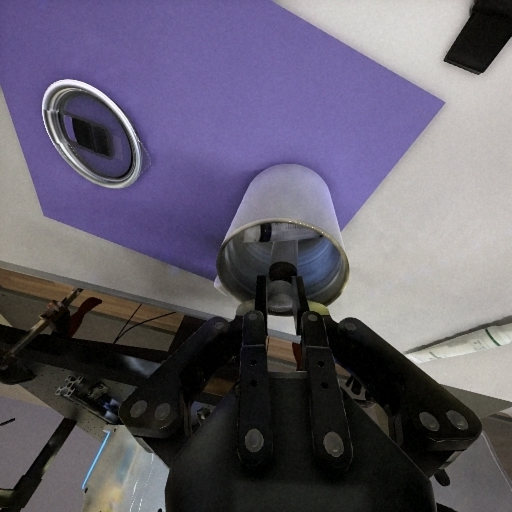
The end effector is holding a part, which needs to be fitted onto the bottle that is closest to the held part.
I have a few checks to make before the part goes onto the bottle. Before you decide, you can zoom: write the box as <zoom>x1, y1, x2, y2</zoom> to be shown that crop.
<zoom>250, 240, 350, 340</zoom>
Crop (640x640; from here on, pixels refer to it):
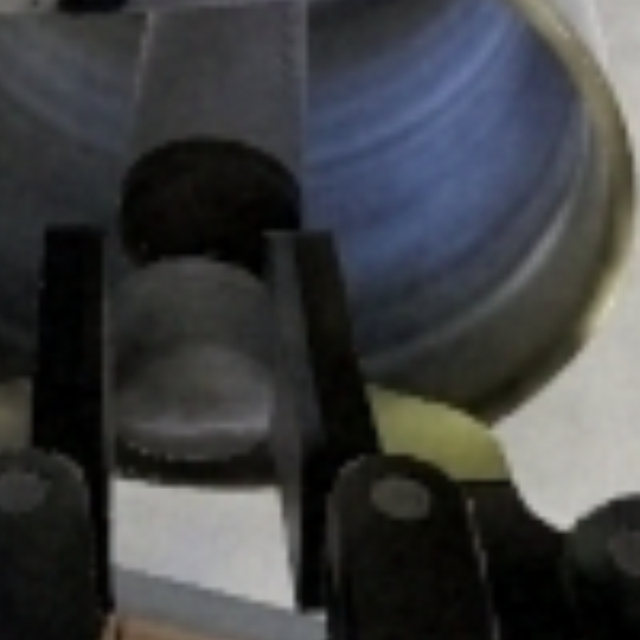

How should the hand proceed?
Tilt the part's back end 6 degrees to the left, pivoting on its leading end. Shift the part 1 mm to the right and 1 mm toward the viewer. Then slide it straight on.
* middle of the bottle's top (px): (203, 285)
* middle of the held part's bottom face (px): (189, 317)
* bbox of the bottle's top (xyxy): [139, 238, 269, 330]
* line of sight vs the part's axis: 48 degrees
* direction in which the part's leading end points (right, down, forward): [0.04, -0.64, 0.77]
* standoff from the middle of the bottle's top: 5 mm
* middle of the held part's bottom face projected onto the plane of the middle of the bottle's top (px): (191, 288)
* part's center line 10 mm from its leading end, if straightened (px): (183, 382)
